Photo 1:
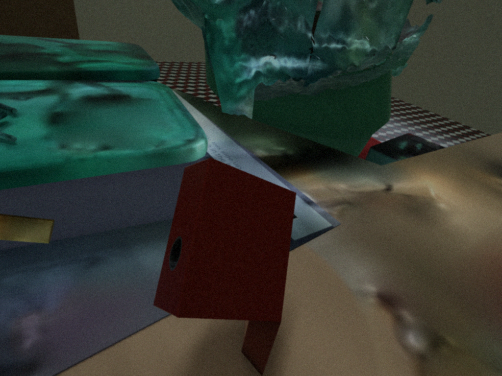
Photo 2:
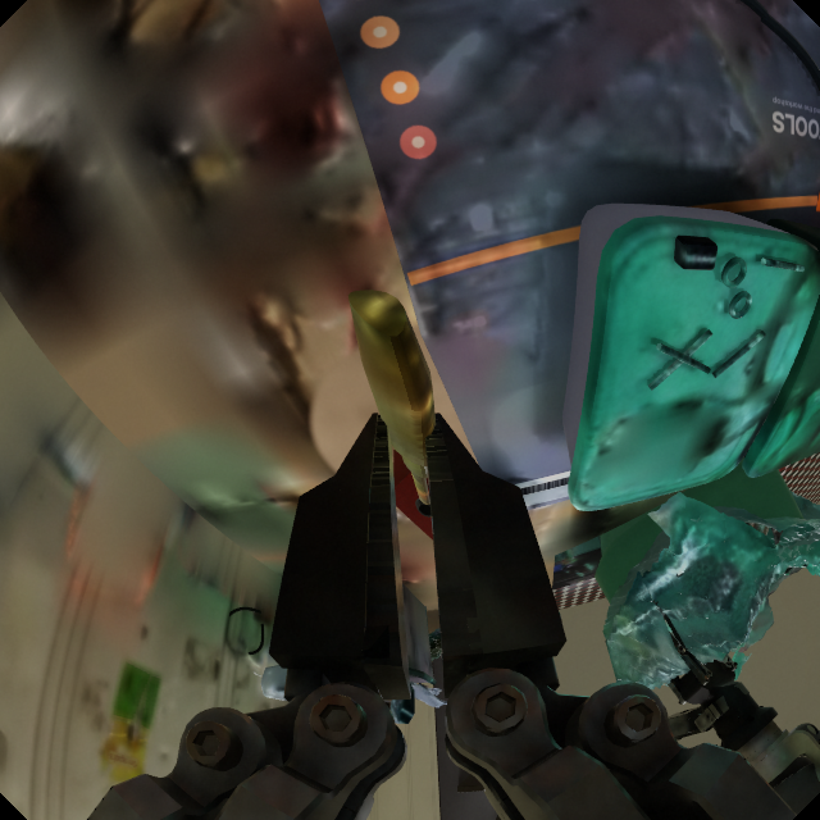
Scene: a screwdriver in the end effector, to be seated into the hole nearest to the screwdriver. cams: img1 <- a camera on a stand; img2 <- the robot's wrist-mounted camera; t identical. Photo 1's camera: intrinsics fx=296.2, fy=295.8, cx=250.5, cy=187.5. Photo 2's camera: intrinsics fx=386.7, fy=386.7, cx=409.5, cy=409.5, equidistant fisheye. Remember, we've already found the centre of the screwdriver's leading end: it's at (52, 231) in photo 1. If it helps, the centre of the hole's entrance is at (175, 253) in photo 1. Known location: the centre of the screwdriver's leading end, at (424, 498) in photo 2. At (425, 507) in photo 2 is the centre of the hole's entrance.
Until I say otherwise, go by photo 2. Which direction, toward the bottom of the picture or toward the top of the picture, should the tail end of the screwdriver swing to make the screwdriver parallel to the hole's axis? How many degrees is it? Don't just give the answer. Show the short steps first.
Leading end at (424, 498)
50 mm back along its center line: (417, 465)
If it were straight, that would be at (421, 481)
The difference has a component of 16.2 px toward the top of the picture
At about 3.28 px/mm, that's 16.2 / 3.28 = 4.9 mm
Its tail end leans asin(4.9 / 50) = 6° that way, so its leading end points toward the bottom of the picture
Answer: down, 6°
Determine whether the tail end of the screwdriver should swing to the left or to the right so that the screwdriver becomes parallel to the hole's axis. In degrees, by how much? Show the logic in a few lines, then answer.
Leading end at (424, 498)
50 mm back along its center line: (417, 465)
If it were straight, that would be at (421, 481)
The difference has a component of 3.7 px to the left
At about 3.34 px/mm, that's 3.7 / 3.34 = 1.1 mm
Its tail end leans asin(1.1 / 50) = 1° that way, so its leading end points to the right
Answer: right, 1°
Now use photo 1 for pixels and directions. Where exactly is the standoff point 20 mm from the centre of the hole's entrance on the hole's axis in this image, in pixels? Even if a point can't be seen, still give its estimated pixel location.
(115, 242)
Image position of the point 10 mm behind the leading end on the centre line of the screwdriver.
(6, 227)
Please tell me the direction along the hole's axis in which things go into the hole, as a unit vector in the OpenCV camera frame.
[0.76, 0.29, 0.58]
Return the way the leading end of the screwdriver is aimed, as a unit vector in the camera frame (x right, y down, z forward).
[0.81, 0.20, 0.55]
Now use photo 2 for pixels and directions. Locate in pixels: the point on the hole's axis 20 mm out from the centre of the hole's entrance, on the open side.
(424, 503)
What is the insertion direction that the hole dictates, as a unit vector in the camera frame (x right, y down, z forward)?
[0.06, 0.33, 0.94]
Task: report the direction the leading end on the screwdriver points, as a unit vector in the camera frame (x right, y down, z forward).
[0.08, 0.42, 0.90]
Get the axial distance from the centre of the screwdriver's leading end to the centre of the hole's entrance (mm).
36.8 mm
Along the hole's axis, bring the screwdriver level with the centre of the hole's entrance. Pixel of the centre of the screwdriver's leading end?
(425, 506)
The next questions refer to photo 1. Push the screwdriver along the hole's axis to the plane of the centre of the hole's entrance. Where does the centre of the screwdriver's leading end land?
(174, 253)
